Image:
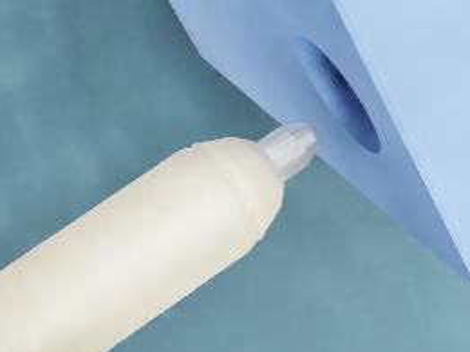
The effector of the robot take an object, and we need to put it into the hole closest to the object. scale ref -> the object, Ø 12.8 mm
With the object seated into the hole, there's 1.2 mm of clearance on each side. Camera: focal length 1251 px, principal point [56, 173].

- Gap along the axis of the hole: 4.7 mm
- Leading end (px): [310, 134]
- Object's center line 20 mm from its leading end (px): [159, 237]
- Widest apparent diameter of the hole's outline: 143 px
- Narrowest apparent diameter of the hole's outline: 30 px
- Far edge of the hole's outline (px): [325, 103]
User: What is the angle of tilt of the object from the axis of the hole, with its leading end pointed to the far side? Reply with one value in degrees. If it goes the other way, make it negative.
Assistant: 11
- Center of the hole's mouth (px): [336, 94]
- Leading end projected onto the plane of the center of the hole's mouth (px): [347, 109]
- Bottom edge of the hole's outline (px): [378, 153]
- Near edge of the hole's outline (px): [349, 85]
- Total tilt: 11°
